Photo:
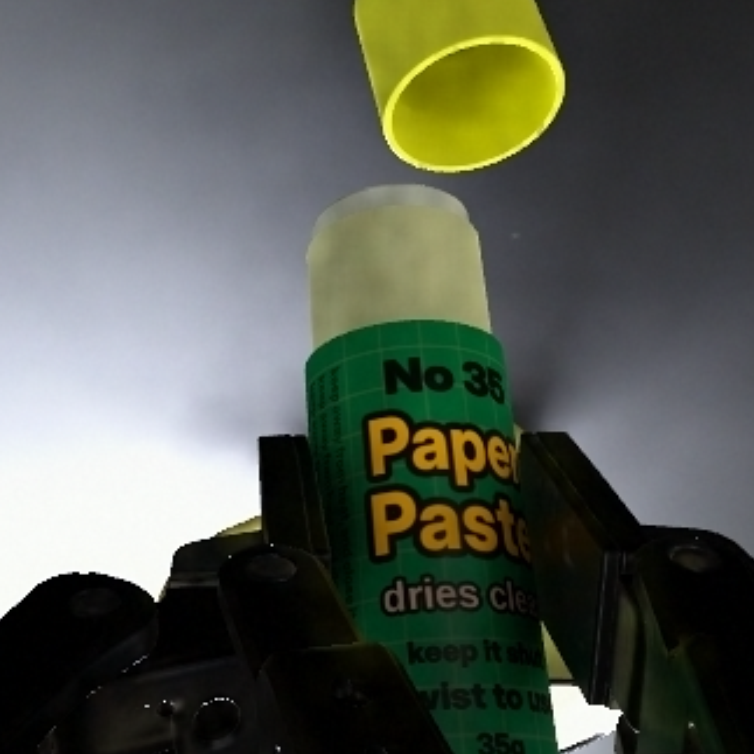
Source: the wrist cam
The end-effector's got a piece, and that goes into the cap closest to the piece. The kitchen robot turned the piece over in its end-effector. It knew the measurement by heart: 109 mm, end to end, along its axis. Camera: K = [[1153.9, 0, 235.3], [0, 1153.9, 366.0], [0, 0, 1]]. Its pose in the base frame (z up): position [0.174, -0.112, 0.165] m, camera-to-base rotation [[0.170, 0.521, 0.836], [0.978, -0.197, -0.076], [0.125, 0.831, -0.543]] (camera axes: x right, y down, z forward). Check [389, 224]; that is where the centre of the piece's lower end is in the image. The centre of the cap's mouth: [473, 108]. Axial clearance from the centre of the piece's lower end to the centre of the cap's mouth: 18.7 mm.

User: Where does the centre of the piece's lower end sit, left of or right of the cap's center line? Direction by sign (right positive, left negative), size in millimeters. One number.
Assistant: -18.2
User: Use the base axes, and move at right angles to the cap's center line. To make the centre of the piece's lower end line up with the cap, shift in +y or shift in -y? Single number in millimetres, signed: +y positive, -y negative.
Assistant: 18.1
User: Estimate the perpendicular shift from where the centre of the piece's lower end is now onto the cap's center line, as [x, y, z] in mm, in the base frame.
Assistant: [-2.0, 18.1, 0.0]
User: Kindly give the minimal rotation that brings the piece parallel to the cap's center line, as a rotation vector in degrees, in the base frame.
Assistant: [-7, -7, 0]
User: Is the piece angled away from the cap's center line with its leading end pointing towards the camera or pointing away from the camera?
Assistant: Towards
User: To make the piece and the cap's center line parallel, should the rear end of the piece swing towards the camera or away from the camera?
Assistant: Towards
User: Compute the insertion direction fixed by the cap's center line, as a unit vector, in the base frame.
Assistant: [0.00, 0.00, -1.00]
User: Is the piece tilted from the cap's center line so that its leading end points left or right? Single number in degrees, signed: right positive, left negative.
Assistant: 8
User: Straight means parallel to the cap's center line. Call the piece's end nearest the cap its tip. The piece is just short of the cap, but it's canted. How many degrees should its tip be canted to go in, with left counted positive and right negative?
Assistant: +8°
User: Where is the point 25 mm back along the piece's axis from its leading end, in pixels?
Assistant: [403, 366]
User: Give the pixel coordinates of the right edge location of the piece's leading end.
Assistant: [467, 209]
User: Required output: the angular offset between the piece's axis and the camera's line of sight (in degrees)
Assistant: 59
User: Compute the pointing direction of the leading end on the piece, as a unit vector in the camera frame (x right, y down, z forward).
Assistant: [-0.03, -0.91, 0.42]
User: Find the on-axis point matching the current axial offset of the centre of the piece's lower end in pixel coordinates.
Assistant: [502, 193]
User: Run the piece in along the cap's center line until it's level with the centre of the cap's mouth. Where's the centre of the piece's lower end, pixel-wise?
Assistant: [367, 139]
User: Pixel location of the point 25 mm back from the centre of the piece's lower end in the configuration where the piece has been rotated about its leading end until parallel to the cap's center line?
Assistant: [422, 353]
